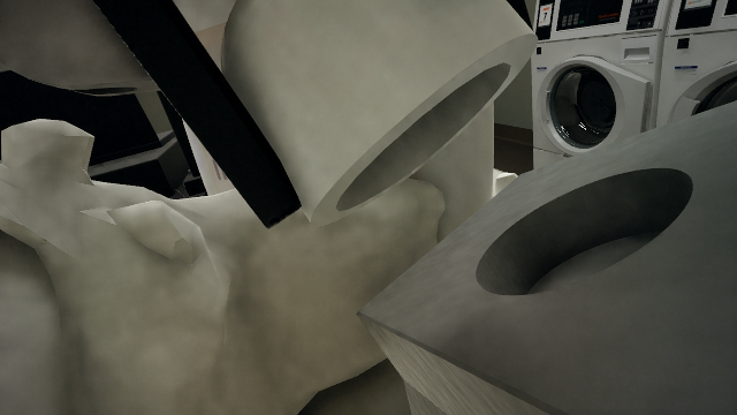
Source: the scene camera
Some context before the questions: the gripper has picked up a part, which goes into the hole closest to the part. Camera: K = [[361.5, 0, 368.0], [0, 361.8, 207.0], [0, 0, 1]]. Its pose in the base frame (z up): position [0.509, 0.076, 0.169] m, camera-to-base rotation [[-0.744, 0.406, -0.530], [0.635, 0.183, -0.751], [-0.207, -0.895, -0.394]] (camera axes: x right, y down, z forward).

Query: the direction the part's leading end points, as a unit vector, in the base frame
[-0.08, 0.61, -0.79]

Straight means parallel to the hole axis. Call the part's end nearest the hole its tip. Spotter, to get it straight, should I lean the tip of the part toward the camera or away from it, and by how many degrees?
Away from the camera, 7.9°

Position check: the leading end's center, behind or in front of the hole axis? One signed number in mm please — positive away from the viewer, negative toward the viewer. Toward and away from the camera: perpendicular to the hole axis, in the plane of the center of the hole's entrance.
-23

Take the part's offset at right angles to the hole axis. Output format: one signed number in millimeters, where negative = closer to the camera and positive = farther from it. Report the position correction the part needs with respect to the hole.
23

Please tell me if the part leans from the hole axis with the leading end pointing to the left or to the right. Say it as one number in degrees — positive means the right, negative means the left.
+5.2

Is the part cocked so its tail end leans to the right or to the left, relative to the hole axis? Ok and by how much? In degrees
5.2 degrees left

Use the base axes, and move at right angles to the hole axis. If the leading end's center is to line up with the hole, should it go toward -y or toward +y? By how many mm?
5 mm -y

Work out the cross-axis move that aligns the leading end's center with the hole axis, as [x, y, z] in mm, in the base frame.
[-25.7, -5.5, 0.6]

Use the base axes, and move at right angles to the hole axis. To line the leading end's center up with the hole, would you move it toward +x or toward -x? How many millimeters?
26 mm -x
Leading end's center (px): (420,149)
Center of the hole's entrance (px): (564,229)
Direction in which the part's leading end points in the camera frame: [0.61, 0.79, -0.11]
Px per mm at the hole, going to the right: 5.0

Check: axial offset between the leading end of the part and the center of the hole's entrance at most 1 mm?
No
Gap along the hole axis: 32 mm
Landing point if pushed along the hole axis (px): (528,305)
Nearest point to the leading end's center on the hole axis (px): (481,106)
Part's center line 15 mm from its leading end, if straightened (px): (368,73)
